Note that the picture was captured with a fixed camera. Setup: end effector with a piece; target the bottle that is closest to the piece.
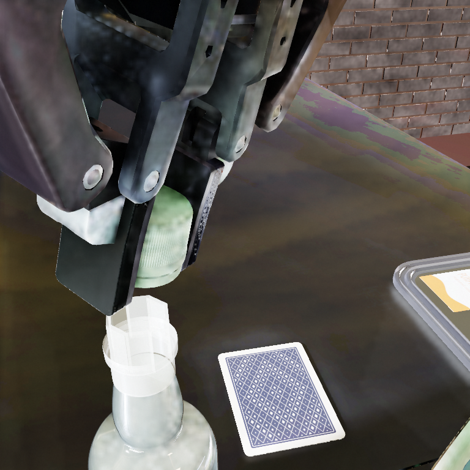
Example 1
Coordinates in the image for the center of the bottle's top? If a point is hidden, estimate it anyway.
(137, 314)
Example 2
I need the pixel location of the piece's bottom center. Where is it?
(139, 260)
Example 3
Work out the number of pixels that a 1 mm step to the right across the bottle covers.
3.2
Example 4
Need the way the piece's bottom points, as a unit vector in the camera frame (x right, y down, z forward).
[-0.22, 0.82, 0.53]
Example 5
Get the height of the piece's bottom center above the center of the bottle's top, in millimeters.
22
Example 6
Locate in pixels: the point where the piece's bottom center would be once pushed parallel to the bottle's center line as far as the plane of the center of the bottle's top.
(145, 319)
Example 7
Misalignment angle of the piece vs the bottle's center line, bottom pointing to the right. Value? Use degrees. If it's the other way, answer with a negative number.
-12
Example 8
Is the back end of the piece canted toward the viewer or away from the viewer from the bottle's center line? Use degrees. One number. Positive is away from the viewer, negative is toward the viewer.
-5
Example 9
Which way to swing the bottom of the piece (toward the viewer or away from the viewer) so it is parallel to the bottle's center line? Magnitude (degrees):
5 degrees toward
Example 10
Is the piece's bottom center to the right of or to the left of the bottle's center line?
Right
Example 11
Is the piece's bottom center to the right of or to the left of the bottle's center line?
Right
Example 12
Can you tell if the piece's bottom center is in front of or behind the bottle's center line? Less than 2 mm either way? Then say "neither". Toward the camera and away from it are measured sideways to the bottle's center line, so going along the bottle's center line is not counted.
In front
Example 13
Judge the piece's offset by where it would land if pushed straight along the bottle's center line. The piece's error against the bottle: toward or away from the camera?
Toward
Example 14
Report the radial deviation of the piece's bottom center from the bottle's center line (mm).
4
